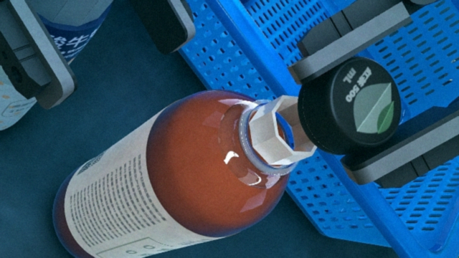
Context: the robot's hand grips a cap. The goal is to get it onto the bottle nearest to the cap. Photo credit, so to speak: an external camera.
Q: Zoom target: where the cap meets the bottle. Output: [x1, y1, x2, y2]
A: [230, 50, 410, 230]
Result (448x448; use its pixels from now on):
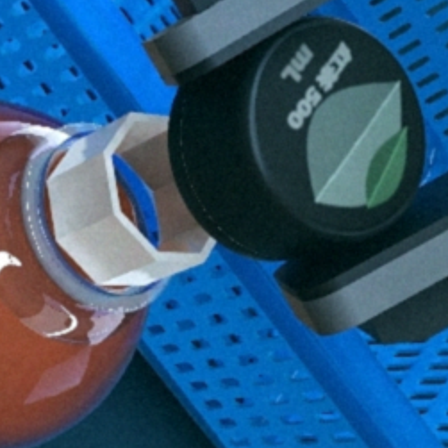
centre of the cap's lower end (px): [260, 151]
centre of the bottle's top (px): [167, 187]
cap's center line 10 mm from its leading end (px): [305, 136]
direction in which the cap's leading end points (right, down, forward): [-0.43, 0.16, 0.89]
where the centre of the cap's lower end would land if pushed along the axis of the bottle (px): [153, 200]
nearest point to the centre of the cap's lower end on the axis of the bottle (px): [274, 138]
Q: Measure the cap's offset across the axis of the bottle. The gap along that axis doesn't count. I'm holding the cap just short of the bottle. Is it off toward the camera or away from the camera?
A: It's off toward the camera.
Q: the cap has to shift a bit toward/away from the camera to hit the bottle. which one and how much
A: away, 4.0 mm
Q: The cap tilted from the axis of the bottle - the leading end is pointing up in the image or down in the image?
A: up
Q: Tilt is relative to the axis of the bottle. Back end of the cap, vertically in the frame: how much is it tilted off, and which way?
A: 4°, down
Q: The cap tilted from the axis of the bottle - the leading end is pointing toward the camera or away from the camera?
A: away
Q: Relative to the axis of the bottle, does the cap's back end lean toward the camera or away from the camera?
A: toward
